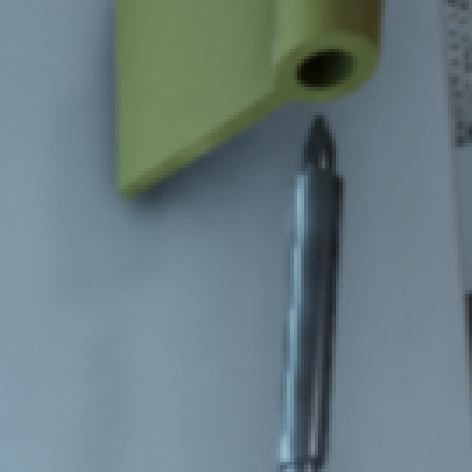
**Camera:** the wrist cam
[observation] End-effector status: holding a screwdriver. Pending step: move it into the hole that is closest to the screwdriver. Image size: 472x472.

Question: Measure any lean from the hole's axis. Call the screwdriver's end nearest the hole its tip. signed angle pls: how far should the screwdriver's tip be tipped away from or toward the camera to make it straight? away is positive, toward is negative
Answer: -7°
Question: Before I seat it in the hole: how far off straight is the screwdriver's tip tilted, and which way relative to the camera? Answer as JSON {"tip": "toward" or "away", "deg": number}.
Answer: {"tip": "away", "deg": 7}
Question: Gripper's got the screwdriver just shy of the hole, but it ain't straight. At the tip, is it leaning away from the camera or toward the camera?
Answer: Away
